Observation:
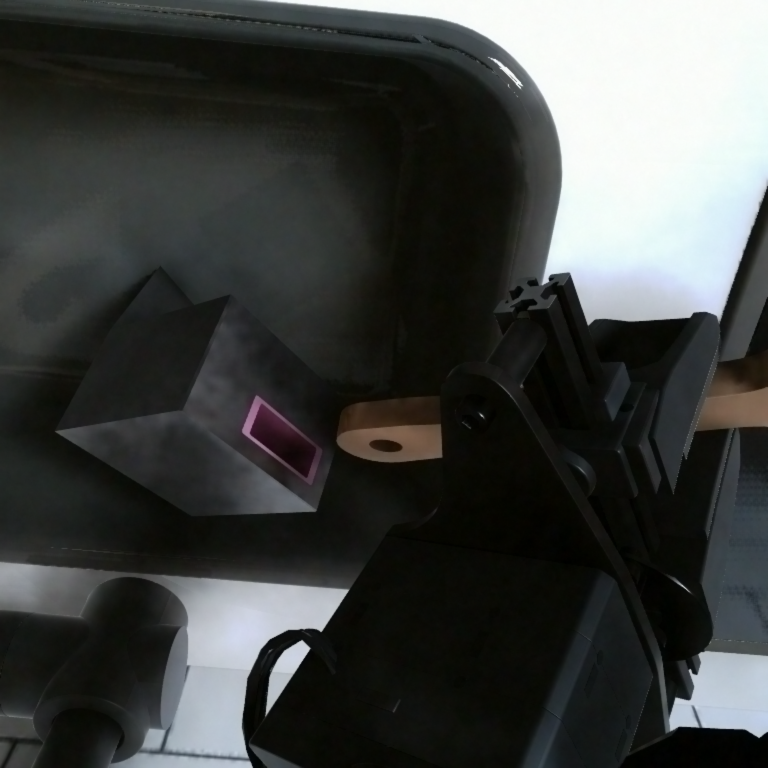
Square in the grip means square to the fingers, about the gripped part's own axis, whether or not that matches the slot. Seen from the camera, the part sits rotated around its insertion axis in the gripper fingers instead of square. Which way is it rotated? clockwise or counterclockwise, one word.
counterclockwise

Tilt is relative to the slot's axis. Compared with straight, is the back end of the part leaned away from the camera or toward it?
Away from the camera

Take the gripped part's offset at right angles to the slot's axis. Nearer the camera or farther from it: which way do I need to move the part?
Nearer the camera.

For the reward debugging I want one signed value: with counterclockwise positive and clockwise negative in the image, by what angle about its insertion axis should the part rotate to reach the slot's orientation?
-8°
